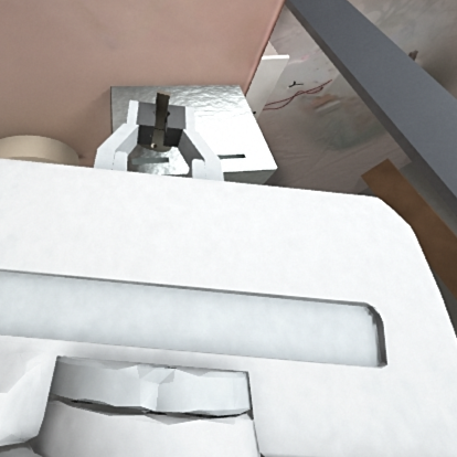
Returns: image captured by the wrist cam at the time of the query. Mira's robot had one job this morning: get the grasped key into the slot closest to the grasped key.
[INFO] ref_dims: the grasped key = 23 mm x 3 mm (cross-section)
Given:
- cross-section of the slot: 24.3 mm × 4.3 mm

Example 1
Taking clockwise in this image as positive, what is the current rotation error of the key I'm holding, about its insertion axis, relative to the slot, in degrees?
+20.8°
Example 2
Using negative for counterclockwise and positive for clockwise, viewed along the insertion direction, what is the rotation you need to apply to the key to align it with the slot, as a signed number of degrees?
-20.8°
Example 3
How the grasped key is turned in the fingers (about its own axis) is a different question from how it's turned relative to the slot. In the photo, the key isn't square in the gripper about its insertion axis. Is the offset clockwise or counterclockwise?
Clockwise
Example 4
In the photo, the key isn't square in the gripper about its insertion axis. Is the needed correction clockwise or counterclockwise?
Counterclockwise
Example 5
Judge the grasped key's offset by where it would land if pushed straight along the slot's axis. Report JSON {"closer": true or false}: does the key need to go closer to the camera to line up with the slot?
{"closer": true}
